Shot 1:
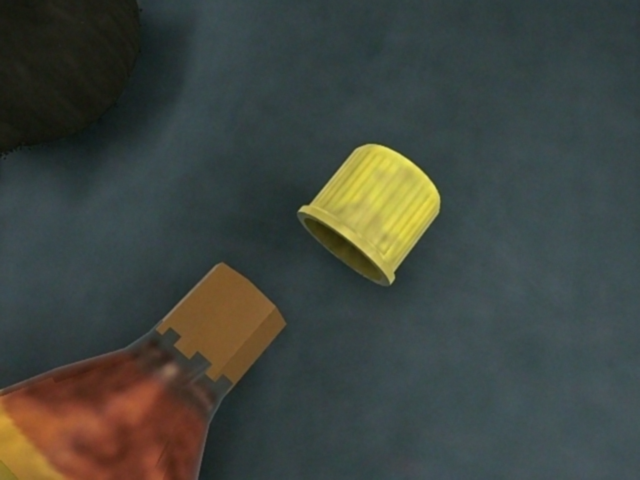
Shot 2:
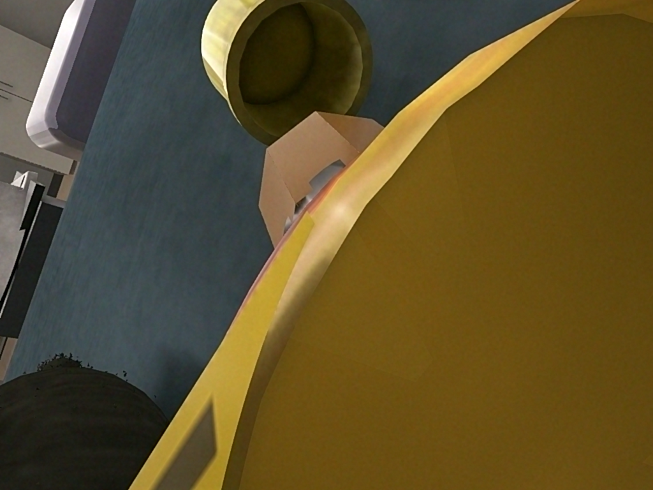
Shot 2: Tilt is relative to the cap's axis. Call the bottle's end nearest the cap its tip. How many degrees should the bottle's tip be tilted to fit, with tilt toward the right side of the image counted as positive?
-10°
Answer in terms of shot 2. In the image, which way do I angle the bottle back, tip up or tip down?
Tip up
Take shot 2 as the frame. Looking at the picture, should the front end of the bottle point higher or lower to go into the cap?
higher
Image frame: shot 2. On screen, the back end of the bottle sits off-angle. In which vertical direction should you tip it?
Down
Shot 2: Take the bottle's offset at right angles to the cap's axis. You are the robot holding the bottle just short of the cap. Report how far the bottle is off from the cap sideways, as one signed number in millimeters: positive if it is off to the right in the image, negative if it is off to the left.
-6 mm
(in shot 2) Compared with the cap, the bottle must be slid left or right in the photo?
Right
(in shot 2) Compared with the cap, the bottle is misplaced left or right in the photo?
Left
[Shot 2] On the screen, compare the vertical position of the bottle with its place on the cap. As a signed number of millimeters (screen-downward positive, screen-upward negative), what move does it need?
-12 mm
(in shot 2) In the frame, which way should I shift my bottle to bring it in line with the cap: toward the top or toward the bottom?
top
